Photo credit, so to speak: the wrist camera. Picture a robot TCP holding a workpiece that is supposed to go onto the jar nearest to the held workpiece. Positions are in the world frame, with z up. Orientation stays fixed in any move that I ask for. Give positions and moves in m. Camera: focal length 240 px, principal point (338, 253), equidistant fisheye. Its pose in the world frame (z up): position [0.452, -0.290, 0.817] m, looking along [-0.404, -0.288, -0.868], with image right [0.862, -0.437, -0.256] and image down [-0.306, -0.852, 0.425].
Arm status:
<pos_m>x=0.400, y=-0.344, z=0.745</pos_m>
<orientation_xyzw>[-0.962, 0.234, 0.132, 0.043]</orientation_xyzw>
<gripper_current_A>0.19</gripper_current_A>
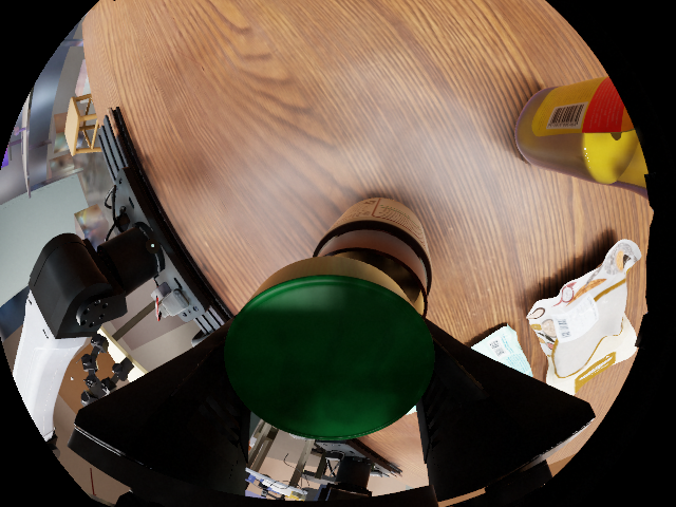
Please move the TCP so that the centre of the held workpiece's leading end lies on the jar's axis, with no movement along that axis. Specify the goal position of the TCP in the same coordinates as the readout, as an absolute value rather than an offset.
x=0.408, y=-0.347, z=0.745
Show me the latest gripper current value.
0.19 A
